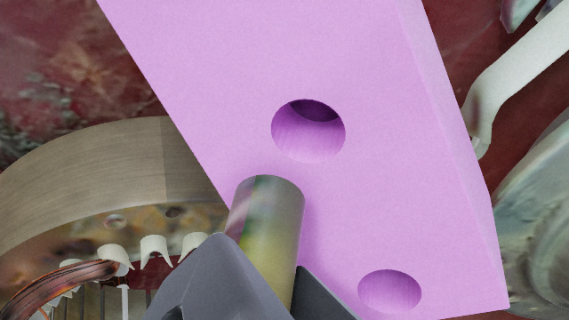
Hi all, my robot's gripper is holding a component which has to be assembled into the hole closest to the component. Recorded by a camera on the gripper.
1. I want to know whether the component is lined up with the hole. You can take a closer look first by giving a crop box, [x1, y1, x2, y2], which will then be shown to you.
[150, 40, 420, 310]
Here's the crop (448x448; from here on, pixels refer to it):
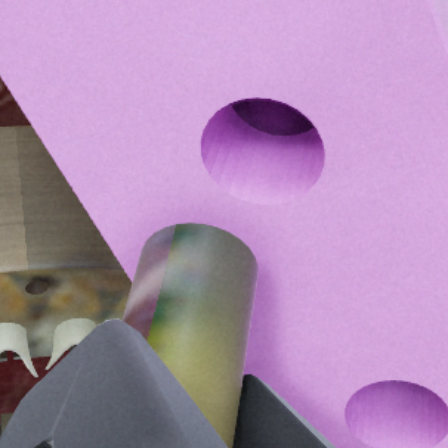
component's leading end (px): x=199, y=263
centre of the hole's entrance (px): x=261, y=153
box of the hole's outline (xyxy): [200, 98, 324, 204]
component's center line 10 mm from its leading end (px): x=184, y=335
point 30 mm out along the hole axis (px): x=212, y=328
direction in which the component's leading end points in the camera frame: [0.14, -0.69, 0.71]
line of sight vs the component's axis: 49°
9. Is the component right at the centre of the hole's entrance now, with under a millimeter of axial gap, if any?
no
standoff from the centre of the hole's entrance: 12.0 mm
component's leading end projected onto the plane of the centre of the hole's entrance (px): x=219, y=202
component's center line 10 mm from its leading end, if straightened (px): x=179, y=324
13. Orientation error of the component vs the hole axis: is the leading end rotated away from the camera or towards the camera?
towards
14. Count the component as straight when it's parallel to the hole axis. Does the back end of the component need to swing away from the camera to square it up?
No
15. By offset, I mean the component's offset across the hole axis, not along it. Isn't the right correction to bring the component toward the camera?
Yes
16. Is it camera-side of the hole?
No.
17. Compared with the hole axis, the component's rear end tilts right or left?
right
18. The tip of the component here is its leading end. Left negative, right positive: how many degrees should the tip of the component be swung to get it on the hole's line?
4°
